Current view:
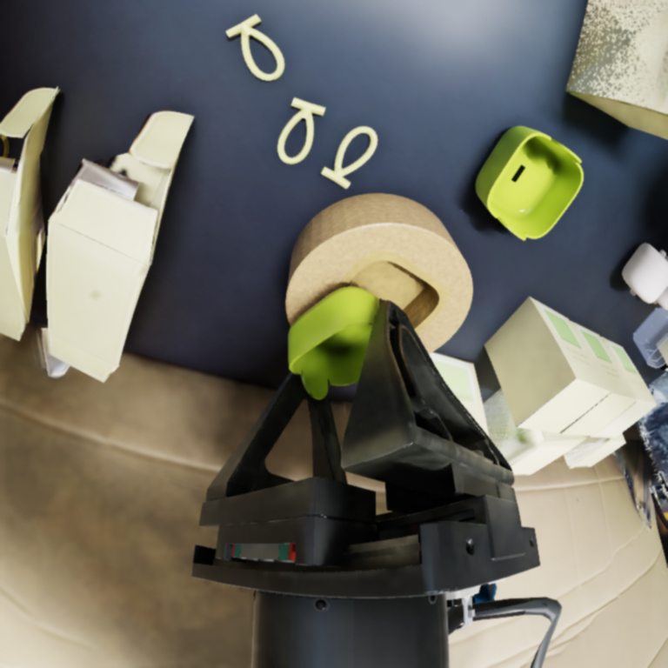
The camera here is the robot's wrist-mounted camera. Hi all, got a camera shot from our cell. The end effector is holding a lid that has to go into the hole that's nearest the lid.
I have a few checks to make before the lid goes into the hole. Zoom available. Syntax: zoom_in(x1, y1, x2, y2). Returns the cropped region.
zoom_in(170, 140, 510, 480)
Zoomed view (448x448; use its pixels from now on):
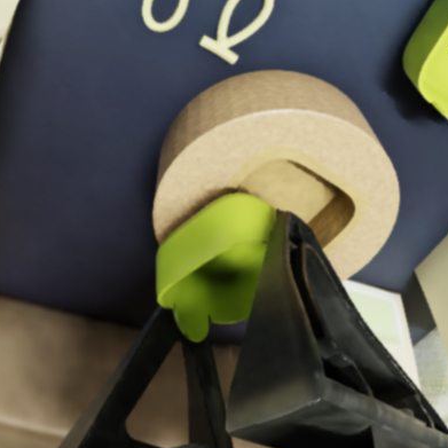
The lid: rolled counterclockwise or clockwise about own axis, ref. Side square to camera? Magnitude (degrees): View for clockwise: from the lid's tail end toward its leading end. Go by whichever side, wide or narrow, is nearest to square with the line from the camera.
Counterclockwise, 36.0°
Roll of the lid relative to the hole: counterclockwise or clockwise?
Clockwise
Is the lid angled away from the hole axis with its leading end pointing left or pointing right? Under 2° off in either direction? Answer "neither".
Left
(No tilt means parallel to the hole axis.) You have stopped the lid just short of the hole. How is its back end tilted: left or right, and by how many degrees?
Right, 5.5°
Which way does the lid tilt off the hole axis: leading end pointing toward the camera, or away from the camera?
Toward
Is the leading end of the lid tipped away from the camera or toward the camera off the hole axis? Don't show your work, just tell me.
Toward
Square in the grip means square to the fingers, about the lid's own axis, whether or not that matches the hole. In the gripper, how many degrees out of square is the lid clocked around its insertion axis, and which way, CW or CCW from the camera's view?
1.7° CW
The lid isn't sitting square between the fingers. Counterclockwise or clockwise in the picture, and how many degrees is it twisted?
Clockwise, 1.7°
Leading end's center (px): (227, 235)
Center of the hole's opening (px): (279, 223)
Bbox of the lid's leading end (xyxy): [161, 190, 291, 270]
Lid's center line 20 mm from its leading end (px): (238, 284)
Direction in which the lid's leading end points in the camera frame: [-0.15, -0.82, 0.55]
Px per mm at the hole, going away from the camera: 2.1
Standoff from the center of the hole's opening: 0.0038 m
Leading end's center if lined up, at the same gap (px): (281, 231)
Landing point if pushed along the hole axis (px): (227, 227)
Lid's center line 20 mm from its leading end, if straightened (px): (230, 278)
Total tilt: 13.3°
